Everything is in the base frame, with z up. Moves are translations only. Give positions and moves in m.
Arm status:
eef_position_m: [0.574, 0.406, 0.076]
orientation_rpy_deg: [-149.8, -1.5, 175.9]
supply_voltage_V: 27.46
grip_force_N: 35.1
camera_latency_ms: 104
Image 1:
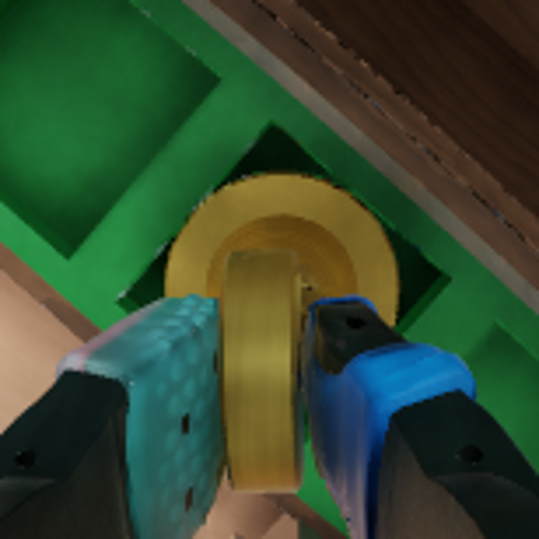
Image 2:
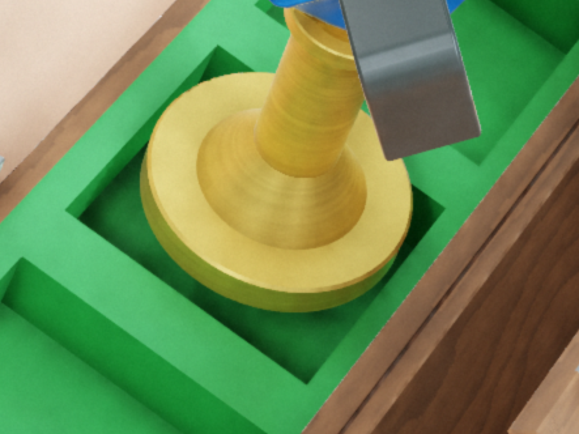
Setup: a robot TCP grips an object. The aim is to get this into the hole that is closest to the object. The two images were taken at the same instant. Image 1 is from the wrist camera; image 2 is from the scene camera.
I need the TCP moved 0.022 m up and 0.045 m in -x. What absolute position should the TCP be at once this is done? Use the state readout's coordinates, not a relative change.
[0.529, 0.406, 0.098]
